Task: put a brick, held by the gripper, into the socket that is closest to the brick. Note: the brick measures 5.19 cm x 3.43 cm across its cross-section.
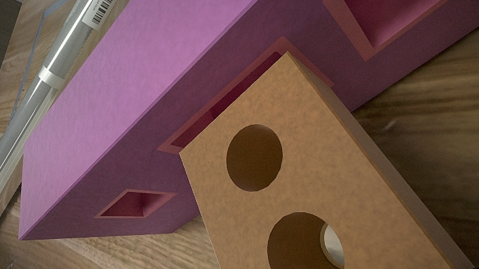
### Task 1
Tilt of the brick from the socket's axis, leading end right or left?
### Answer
Left
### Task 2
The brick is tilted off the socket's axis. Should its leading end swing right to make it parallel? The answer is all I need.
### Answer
Yes
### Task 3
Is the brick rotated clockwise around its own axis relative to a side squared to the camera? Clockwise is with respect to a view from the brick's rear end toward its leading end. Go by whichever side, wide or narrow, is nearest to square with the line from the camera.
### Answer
No
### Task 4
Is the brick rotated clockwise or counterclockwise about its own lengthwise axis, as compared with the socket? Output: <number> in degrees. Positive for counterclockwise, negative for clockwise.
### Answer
0
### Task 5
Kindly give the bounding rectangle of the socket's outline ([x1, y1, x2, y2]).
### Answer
[169, 50, 321, 158]
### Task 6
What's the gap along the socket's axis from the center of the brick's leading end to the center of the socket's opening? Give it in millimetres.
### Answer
4.6 mm
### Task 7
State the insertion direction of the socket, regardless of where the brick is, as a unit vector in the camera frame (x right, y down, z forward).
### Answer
[-0.33, -0.79, 0.52]
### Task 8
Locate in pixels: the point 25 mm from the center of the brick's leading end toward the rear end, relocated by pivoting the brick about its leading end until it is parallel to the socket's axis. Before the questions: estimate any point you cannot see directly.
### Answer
(283, 177)
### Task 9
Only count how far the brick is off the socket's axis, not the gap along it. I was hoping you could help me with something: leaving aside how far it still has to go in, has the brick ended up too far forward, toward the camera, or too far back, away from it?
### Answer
forward
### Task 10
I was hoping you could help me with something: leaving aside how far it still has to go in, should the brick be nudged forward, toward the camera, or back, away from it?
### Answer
back
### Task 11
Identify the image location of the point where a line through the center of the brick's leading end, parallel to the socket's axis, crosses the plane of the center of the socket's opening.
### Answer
(251, 109)
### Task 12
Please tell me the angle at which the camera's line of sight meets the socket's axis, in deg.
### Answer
57
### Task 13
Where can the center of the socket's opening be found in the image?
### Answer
(247, 116)
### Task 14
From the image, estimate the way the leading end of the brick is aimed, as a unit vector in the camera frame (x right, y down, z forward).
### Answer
[-0.39, -0.76, 0.52]
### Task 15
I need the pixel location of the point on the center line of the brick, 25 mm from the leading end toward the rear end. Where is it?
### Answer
(288, 175)
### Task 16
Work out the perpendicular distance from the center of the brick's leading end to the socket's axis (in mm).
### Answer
4.0
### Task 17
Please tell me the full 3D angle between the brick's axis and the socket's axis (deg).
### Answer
4
